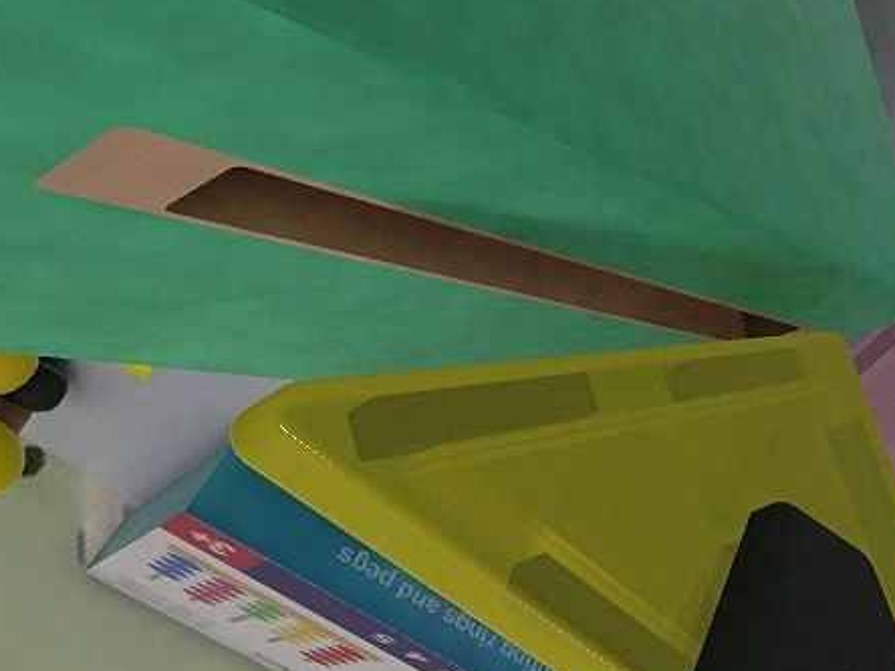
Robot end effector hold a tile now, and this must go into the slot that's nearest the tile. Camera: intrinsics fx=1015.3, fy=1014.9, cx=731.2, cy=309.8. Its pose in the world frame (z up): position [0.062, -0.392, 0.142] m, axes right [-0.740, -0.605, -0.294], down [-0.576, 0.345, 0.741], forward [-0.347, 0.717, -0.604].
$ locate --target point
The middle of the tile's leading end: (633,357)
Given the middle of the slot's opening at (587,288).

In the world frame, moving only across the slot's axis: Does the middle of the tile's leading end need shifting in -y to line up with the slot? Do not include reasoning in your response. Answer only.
No
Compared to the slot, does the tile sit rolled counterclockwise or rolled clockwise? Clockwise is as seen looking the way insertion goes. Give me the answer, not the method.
Counterclockwise
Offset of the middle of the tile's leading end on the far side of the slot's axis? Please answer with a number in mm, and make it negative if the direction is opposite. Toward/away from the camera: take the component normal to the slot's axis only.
-0.8
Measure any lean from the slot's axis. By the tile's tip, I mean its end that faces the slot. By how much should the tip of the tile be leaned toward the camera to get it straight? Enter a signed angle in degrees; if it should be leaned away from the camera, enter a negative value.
-4°
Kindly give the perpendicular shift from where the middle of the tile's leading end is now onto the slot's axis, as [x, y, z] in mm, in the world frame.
[1.5, 2.2, 1.1]
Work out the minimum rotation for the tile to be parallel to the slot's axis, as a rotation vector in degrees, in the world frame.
[-1, 9, -1]
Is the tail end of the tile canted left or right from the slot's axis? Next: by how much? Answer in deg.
Right, 8°
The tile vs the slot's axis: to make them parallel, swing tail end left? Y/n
Yes
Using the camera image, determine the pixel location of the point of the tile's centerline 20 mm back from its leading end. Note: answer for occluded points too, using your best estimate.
(710,583)
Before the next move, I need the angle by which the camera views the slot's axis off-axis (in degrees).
71°
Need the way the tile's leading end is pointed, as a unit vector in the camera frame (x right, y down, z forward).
[-0.34, -0.92, 0.18]
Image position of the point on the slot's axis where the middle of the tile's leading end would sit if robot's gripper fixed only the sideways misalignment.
(601,365)
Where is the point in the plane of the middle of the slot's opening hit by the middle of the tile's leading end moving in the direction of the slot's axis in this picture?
(618,280)
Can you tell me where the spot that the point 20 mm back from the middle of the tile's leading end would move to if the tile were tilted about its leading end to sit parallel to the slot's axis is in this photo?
(678,592)
